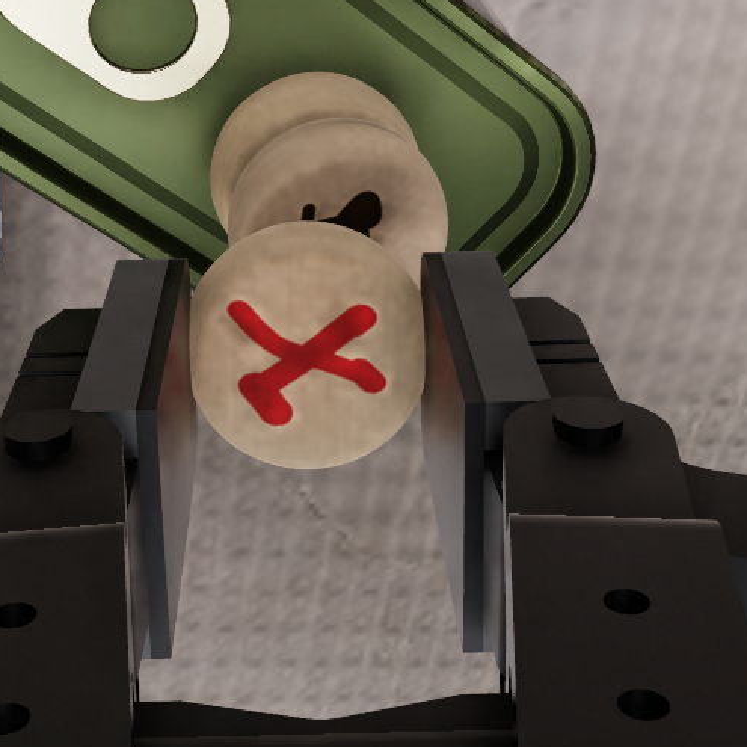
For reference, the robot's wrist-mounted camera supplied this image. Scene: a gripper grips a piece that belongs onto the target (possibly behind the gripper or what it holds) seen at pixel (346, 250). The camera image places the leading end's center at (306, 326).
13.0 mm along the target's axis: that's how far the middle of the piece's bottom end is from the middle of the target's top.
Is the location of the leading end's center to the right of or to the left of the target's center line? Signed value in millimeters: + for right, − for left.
-6.7

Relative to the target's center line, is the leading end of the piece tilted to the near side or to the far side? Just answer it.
far side

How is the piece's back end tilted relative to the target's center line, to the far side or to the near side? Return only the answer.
near side

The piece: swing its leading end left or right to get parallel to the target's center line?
left
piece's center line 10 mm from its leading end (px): (307, 364)
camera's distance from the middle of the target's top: 17.8 cm
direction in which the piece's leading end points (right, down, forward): [0.00, -0.29, 0.96]
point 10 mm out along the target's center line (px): (365, 302)
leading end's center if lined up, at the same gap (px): (371, 318)
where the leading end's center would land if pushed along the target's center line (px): (285, 257)
